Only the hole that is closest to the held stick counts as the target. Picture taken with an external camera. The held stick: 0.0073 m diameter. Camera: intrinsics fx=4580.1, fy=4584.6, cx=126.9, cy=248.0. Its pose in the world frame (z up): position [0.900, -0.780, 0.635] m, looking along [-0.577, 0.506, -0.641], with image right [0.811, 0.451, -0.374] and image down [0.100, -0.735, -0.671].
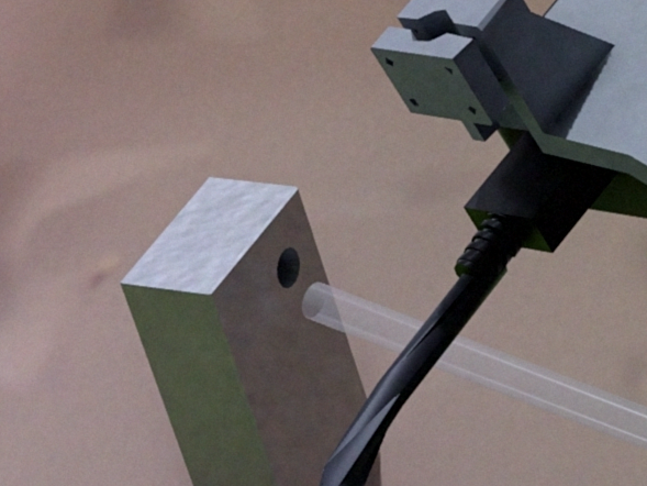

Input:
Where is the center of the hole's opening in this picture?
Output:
(288, 267)

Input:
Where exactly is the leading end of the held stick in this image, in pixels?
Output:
(313, 300)

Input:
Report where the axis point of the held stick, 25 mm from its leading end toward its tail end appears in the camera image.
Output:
(416, 339)

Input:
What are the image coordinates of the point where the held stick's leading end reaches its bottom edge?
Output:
(308, 318)

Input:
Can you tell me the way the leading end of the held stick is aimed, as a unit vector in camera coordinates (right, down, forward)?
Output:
[-0.75, -0.29, 0.59]

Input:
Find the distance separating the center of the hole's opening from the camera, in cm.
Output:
89.3 cm

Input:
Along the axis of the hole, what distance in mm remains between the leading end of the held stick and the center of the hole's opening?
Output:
8 mm

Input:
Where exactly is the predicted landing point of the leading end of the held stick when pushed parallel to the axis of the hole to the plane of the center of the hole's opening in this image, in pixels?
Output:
(279, 295)

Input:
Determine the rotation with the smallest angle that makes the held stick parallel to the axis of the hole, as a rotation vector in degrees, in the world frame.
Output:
[0, -6, 10]

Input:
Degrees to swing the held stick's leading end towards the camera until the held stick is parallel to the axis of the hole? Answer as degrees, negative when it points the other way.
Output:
2

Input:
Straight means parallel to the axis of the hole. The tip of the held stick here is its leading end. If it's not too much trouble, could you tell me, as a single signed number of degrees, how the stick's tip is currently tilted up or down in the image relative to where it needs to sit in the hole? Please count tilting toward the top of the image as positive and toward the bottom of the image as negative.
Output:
+11°

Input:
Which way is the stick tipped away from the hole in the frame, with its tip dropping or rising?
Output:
rising

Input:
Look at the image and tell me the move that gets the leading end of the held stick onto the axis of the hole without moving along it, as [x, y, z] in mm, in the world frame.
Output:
[0.0, 5.7, 1.9]

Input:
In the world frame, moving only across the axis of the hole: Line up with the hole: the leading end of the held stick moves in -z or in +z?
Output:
+z

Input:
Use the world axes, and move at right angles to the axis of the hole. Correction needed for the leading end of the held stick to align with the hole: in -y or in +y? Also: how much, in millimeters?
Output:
6 mm +y

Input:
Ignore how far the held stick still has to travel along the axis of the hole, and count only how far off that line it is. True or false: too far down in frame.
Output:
True

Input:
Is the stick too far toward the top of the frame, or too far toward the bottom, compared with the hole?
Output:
Too far toward the bottom

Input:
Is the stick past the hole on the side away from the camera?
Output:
No

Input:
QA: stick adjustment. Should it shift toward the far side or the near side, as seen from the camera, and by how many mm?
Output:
Far side, 2 mm
